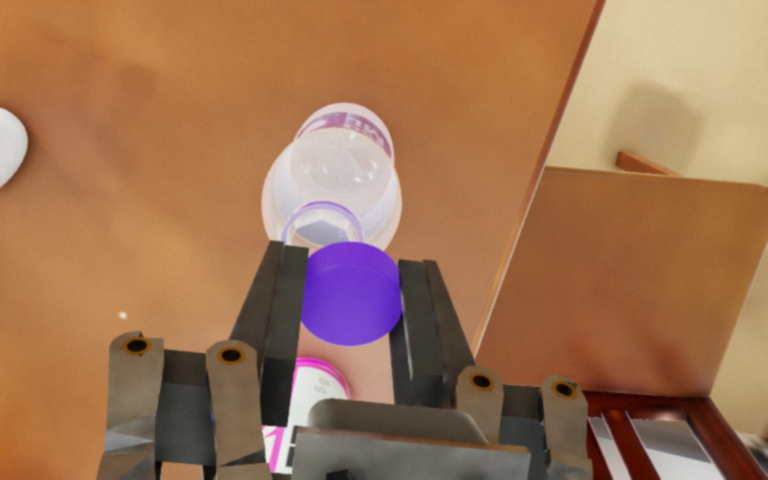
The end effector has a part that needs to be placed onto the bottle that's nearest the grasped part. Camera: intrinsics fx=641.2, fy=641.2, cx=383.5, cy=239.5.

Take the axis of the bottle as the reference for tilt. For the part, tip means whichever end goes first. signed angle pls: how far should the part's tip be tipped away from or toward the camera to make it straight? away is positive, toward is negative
+15°

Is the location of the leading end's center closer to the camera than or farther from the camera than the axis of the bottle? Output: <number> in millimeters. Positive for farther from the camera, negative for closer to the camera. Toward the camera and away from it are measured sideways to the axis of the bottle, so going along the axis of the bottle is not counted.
-2.9

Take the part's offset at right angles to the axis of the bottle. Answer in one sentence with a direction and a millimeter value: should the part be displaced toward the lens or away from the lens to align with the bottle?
It should be displaced 2.9 mm away from the lens.

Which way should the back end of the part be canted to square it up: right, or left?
It should be canted left.

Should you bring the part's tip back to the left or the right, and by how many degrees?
The right, 3°
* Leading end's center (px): (349, 284)
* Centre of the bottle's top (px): (320, 252)
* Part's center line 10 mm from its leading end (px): (349, 304)
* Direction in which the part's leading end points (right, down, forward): [-0.03, -0.54, 0.84]
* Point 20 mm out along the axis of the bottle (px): (315, 271)
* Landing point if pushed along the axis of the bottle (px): (353, 249)
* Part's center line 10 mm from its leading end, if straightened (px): (348, 297)
